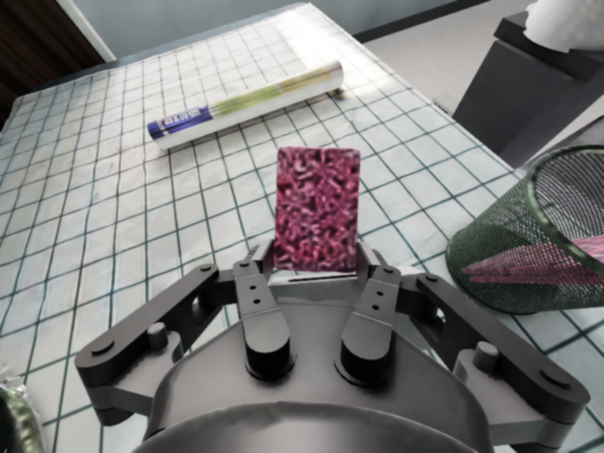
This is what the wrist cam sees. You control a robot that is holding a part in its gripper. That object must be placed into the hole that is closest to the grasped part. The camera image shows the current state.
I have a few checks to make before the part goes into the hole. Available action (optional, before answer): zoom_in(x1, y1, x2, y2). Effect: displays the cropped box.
zoom_in(210, 100, 420, 310)
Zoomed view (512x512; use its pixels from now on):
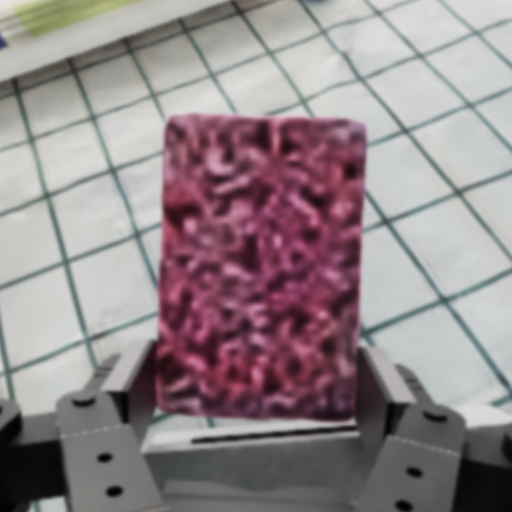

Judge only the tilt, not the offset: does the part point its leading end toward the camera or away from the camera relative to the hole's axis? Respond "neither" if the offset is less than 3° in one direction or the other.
neither

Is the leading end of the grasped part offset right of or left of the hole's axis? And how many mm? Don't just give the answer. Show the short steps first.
Leading end at (255, 419), hole at (290, 433)
Gap along the axis ≈ 5.7 mm
Pushed straight in, it lands at (256, 437)
Its miss has a component of 33.9 px left
Scale that way ≈ 3.32 px/mm
Offset = 33.9 / 3.32 = 10.2 mm
So: Left, 10.2 mm

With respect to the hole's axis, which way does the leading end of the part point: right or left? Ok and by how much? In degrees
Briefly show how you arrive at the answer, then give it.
Leading end at (255, 419)
50 mm back along its center line: (259, 252)
If it were straight, that would be at (238, 253)
The difference has a component of 21.6 px right
At about 3.34 px/mm, that's 21.6 / 3.34 = 6.5 mm
Its tail end leans asin(6.5 / 50) = 7° that way, so its leading end points left
So: Left, 7°

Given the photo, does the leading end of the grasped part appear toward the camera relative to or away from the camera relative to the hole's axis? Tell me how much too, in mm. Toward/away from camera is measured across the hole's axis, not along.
Toward, 1.9 mm
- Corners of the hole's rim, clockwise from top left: (191, 438), (390, 421), (396, 427), (188, 444)
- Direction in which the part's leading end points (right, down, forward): [-0.03, 1.00, 0.00]
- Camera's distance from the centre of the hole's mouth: 16.0 cm
